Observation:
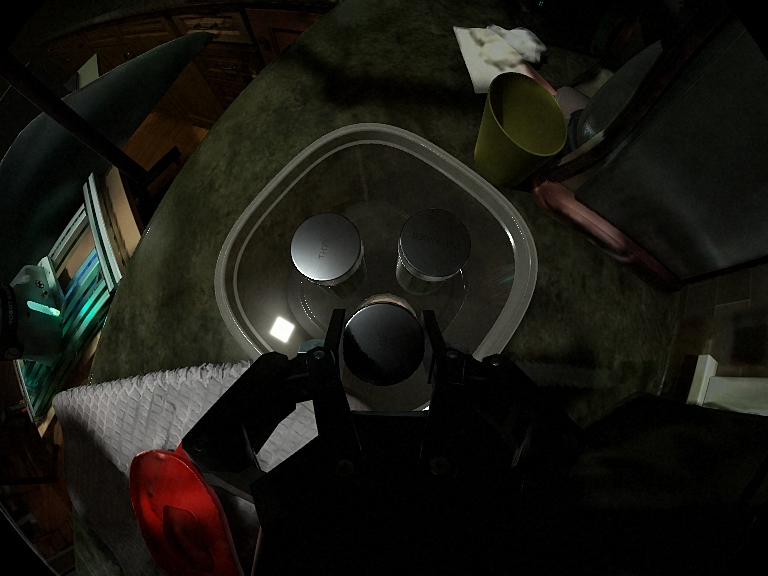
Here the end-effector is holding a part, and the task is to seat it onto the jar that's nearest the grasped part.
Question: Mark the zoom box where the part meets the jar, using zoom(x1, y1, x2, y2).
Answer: zoom(290, 240, 480, 430)
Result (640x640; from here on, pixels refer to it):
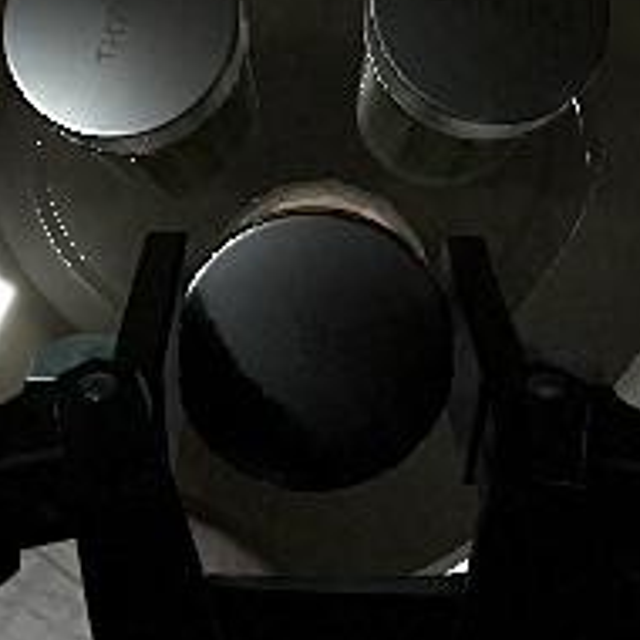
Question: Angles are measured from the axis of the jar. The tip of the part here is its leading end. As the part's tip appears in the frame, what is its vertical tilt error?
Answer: Tip tilted up
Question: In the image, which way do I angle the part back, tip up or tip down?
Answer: Tip down
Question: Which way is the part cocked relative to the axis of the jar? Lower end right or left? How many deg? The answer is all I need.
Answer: right, 1 deg
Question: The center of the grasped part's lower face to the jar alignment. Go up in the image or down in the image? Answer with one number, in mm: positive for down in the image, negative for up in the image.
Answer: -9
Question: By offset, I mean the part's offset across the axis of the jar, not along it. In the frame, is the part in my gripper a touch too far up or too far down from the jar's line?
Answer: down
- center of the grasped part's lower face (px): [314, 342]
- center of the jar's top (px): [319, 288]
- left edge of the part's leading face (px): [178, 341]
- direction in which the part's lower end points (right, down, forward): [0.01, 0.04, 1.00]
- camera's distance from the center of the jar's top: 17.5 cm
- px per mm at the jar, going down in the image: 5.9
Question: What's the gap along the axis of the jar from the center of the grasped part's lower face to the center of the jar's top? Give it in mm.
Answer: Unclear when looking along the axis: about 0 to 18 mm. A look from the side would settle it.
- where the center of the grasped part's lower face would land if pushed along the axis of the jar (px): [314, 342]
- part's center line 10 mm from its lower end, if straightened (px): [313, 342]
